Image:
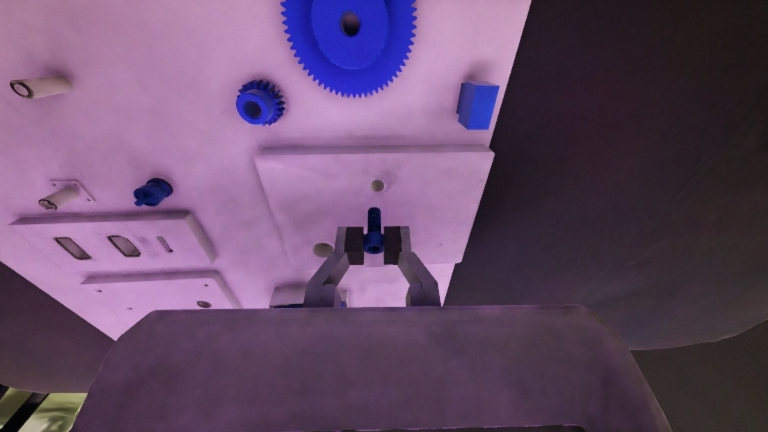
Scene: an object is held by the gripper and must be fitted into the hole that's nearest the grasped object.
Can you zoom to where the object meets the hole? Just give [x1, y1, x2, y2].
[330, 170, 430, 270]
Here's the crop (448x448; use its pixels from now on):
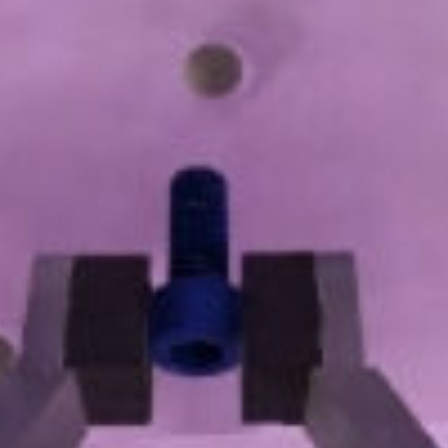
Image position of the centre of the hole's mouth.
(213, 71)
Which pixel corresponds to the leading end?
(198, 182)
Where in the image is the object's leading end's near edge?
(195, 163)
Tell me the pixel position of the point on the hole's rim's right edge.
(243, 68)
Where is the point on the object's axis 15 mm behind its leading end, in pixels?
(196, 270)
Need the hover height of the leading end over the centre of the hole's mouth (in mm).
18
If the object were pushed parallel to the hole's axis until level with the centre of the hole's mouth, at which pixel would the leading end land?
(193, 114)
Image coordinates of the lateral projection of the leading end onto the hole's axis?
(220, 136)
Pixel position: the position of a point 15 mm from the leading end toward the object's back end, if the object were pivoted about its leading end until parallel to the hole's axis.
(202, 249)
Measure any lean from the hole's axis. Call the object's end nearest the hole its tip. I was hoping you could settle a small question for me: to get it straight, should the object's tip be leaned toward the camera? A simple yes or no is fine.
No
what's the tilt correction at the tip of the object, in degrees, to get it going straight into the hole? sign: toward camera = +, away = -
-15°
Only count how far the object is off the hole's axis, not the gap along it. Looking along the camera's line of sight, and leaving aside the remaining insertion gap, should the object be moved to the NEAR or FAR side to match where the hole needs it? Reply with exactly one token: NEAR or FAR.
NEAR
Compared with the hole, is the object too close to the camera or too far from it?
Too far
